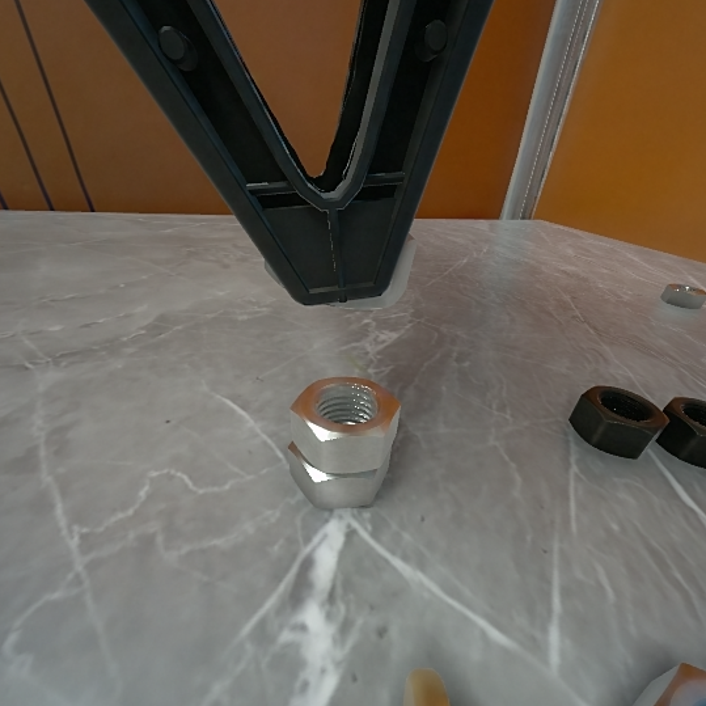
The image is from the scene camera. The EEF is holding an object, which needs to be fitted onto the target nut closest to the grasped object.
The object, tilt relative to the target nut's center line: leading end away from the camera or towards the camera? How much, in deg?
1° towards
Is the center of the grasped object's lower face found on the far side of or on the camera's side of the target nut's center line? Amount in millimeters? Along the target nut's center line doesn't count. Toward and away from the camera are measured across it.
0.3 mm to the far side
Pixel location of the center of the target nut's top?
[346, 401]
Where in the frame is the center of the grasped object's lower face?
[337, 286]
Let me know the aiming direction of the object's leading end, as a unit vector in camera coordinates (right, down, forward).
[-0.21, 0.82, 0.54]
